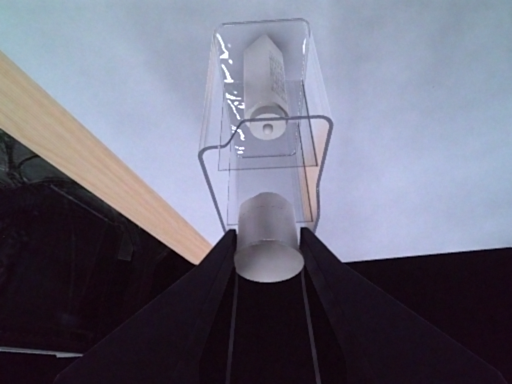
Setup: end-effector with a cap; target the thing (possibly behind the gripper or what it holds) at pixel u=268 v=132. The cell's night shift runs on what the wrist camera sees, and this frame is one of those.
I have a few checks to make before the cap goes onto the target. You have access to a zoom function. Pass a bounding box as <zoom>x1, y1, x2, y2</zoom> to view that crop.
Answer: <zoom>180, 80, 400, 300</zoom>
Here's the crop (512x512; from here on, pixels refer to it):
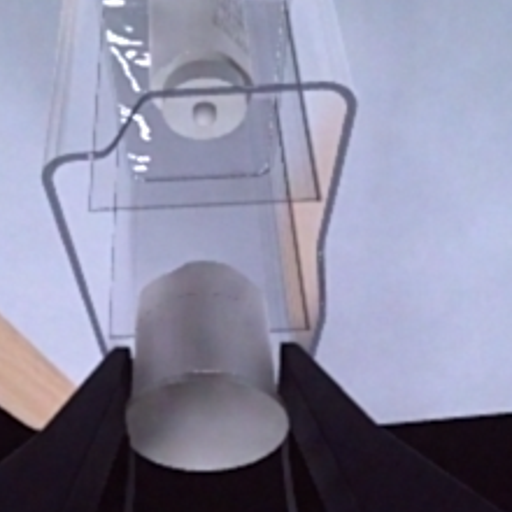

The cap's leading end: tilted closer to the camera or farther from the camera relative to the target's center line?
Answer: farther

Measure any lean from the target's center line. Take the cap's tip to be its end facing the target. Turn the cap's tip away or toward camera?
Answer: toward

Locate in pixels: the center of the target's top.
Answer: (204, 122)

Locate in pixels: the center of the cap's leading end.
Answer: (201, 306)

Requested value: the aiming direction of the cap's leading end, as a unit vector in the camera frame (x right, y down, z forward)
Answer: [0.00, -0.70, 0.72]

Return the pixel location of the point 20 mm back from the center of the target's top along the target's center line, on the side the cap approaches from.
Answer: (208, 192)

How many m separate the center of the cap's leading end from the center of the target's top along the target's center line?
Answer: 0.0469 m

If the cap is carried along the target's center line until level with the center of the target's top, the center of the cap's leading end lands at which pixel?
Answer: (193, 123)

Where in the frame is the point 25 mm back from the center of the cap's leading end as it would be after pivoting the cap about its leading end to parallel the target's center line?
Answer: (206, 437)

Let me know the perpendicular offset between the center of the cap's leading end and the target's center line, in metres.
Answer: 0.0025 m
